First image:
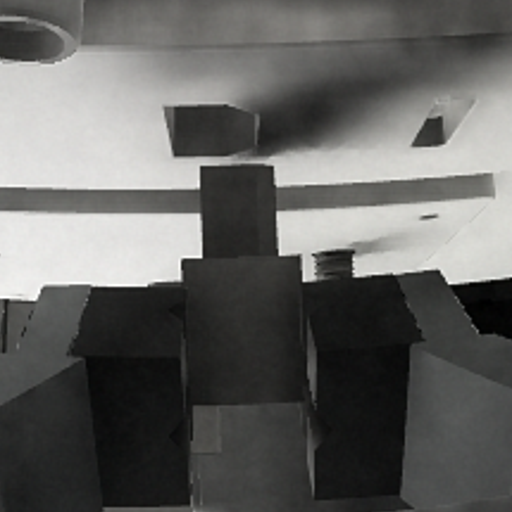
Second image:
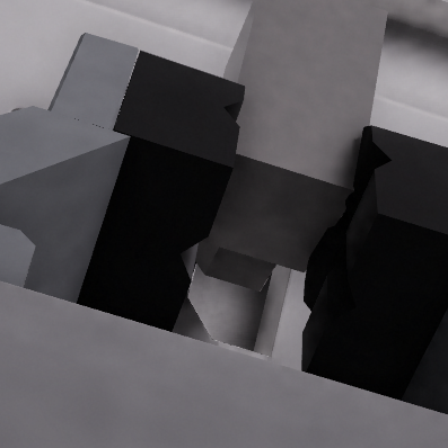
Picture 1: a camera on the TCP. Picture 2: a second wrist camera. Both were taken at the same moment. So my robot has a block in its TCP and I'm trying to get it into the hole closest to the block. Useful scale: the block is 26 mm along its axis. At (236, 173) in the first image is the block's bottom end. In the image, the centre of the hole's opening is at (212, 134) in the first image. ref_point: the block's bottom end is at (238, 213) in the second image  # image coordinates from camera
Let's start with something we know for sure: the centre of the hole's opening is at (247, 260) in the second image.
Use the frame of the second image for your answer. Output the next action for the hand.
Tilt the block's tail end 9.4 deg down in the image, pivoting on its leading end. Shift the block 2 mm right and 4 mm down in the image. Then push it straight in.
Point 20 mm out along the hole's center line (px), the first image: (215, 306)
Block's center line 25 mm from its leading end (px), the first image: (244, 384)
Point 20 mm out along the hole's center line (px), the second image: (295, 196)
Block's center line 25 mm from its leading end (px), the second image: (306, 80)
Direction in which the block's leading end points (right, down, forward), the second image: [-0.26, 0.56, 0.79]
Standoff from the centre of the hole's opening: 4 mm
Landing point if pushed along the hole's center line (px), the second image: (230, 224)
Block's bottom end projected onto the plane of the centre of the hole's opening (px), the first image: (235, 142)

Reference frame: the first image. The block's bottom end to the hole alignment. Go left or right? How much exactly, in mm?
Left, 3 mm

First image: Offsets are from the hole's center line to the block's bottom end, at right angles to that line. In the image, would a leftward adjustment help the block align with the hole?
Yes
